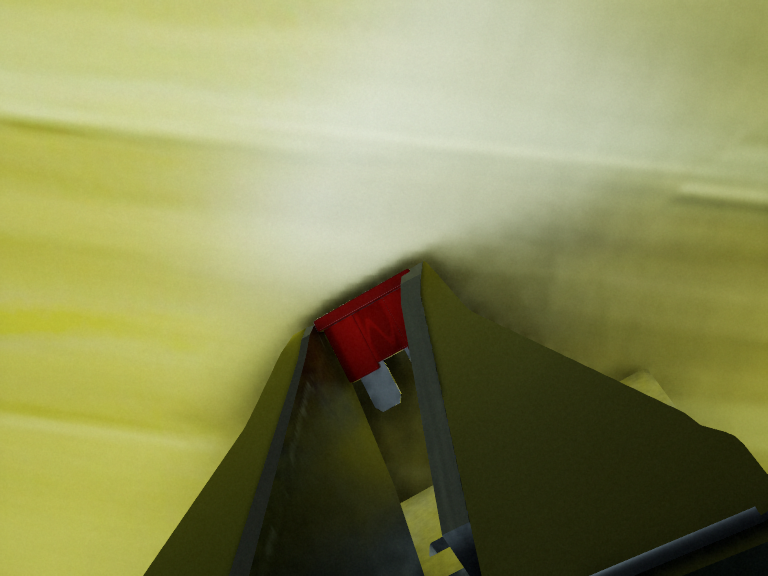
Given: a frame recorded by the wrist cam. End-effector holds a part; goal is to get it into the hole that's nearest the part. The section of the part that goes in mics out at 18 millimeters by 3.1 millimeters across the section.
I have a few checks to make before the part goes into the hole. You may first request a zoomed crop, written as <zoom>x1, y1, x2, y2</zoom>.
<zoom>250, 136, 690, 576</zoom>
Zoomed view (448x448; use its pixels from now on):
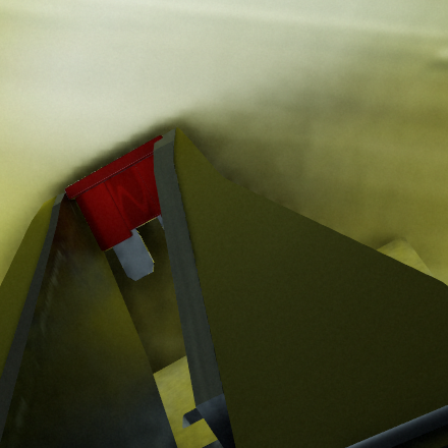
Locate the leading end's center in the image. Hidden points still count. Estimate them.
(168, 263)
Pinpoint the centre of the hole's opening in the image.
(230, 396)
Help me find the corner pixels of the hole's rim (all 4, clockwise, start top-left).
(182, 414), (278, 363), (281, 376), (182, 429)
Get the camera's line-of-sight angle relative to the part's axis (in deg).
89
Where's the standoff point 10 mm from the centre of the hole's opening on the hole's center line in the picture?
(197, 350)
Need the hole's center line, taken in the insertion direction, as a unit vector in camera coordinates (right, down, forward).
[0.56, 0.81, 0.17]
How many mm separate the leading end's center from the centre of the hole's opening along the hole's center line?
23 mm
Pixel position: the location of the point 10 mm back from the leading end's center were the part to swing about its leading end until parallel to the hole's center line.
(135, 216)
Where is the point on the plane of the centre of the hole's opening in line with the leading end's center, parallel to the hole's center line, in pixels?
(241, 369)
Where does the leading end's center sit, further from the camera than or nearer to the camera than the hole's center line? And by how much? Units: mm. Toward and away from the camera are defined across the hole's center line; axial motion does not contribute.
5 mm further
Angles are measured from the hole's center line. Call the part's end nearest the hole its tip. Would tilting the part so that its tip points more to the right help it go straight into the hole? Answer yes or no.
yes
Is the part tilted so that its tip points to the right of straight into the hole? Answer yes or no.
no
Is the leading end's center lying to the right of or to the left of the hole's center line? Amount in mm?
4 mm right
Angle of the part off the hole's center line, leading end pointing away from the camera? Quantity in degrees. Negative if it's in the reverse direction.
-18
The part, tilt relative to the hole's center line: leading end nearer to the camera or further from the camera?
nearer
